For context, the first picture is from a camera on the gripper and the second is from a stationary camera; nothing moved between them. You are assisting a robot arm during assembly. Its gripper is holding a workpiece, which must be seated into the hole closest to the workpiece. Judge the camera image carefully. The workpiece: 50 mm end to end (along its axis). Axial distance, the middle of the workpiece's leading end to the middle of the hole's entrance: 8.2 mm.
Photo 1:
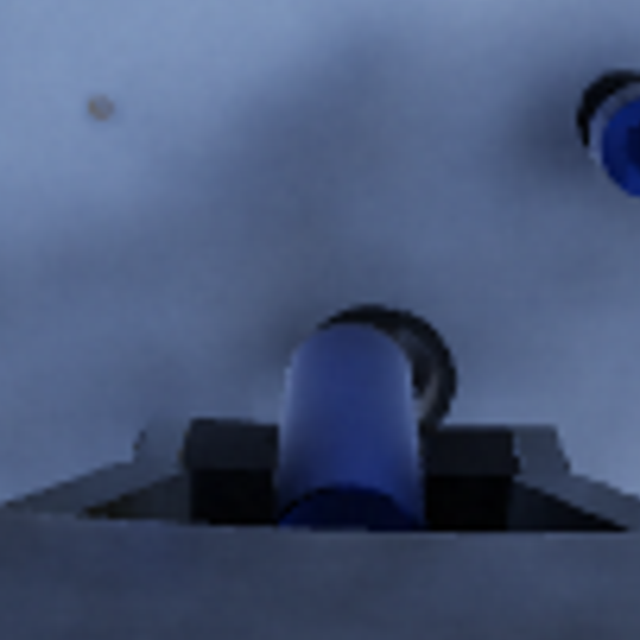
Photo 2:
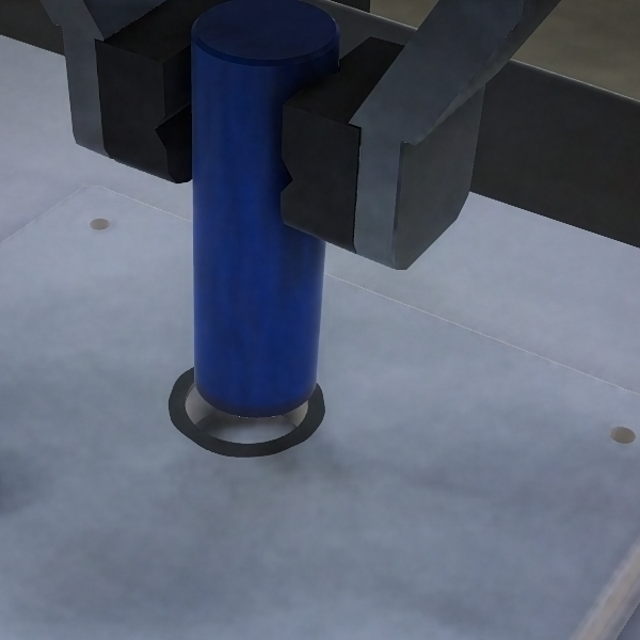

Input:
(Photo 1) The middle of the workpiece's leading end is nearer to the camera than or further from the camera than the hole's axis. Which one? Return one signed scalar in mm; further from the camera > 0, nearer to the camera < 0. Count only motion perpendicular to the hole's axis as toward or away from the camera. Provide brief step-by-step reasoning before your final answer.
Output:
Photo 1: leading end at (348, 379), hole at (376, 382)
Photo 2: leading end at (255, 380), hole at (246, 402)
Let g be the gap along the axis, d the offset away from photo 1's camera, and s the offset to the right in photo 1
s ≈ -3.6 mm
In photo 1 it looks -0.6 mm out along the axis: 0.38 g + 0.93 d + 0.02 s = -0.6
In photo 2 it looks 2.9 mm out along the axis: 0.76 g + 0.56 d + 0.33 s = 2.9
Solving: g = 8.3 mm, d = -4.0 mm
Answer: -4.0
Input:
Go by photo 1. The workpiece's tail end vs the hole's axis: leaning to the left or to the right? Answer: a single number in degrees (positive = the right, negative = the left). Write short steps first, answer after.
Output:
Leading end at (348, 379)
30 mm back along its center line: (348, 474)
If it were straight, that would be at (350, 476)
The difference has a component of 2.1 px to the left
At about 9.0 px/mm, that's 2.1 / 9.0 = 0.2 mm
Its tail end leans asin(0.2 / 30) = 0° that way
Answer: 0
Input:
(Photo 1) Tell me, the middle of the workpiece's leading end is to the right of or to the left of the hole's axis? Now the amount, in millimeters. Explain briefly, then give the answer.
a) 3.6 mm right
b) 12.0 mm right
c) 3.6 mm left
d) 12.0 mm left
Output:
Leading end at (348, 379), hole at (376, 382)
Gap along the axis ≈ 8.2 mm
Pushed straight in, it lands at (348, 356)
Its miss has a component of 26.5 px to the left
Scale that way ≈ 7.43 px/mm
Offset = 26.5 / 7.43 = 3.6 mm
Answer: c
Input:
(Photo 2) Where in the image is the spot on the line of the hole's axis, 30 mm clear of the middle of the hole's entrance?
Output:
(249, 219)
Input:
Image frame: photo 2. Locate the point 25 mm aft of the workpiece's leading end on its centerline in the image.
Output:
(259, 221)
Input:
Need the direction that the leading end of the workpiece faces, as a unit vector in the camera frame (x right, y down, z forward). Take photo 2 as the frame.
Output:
[0.02, 0.75, 0.66]
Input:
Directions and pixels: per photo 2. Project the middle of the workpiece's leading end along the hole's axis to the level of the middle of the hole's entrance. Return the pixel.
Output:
(254, 427)
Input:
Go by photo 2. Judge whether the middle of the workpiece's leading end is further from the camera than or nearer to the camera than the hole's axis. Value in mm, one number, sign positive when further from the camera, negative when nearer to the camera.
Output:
-5.2
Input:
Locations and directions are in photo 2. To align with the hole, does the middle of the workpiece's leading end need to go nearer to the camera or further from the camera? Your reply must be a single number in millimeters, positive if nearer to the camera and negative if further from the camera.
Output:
-5.2
